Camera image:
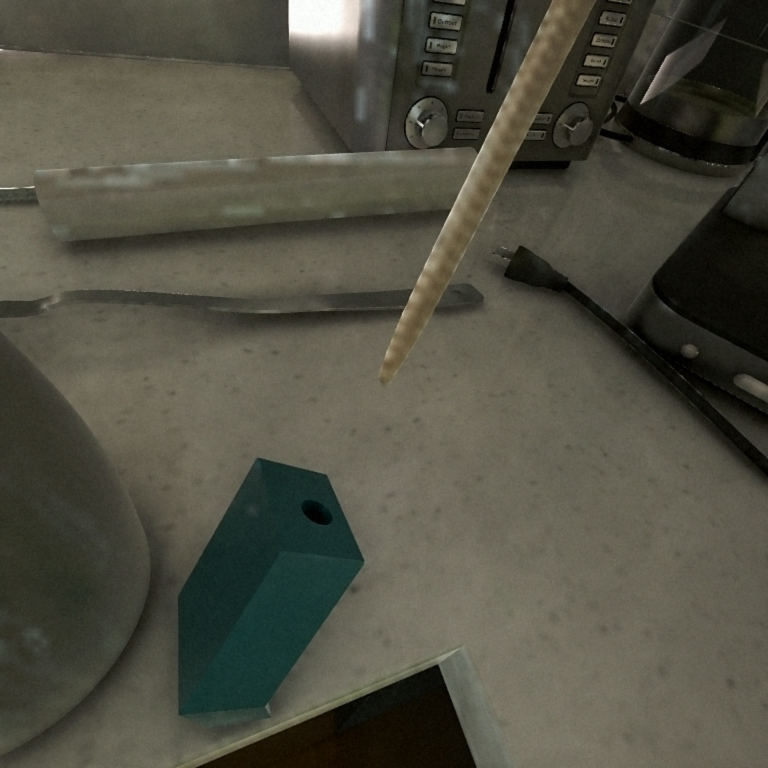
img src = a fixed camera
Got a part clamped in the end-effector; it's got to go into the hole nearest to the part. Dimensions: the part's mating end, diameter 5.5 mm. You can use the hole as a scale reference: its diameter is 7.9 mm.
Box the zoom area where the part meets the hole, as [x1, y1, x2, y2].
[160, 290, 470, 600]
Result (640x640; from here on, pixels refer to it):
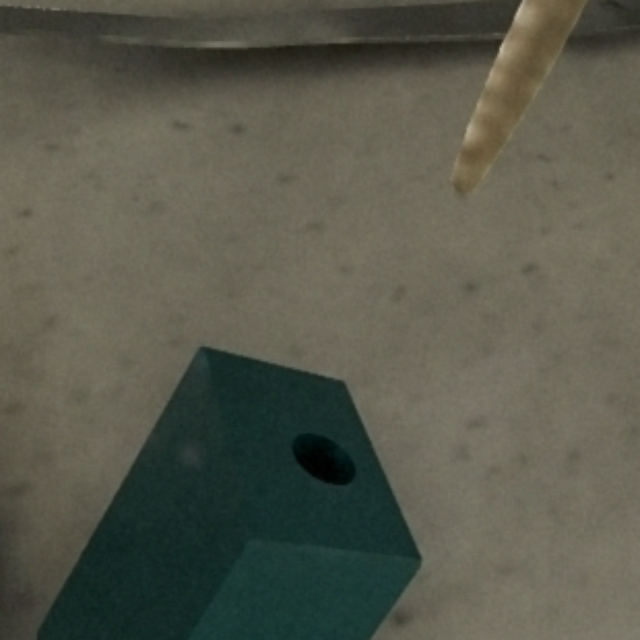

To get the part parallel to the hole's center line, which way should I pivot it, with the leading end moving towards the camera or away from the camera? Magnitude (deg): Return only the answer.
9° towards

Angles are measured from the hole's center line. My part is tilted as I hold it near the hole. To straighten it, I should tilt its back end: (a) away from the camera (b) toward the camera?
a

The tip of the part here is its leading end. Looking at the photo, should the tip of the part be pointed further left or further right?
It should be pointed further left.

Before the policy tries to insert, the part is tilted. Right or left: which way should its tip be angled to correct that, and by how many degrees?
Left, 5 degrees
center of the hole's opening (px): [324, 458]
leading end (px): [459, 190]
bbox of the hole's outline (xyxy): [292, 433, 355, 485]
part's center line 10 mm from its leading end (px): [502, 105]
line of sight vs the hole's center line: 58°
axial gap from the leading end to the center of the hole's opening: 33.9 mm
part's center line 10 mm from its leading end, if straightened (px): [511, 107]
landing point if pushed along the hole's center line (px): [300, 444]
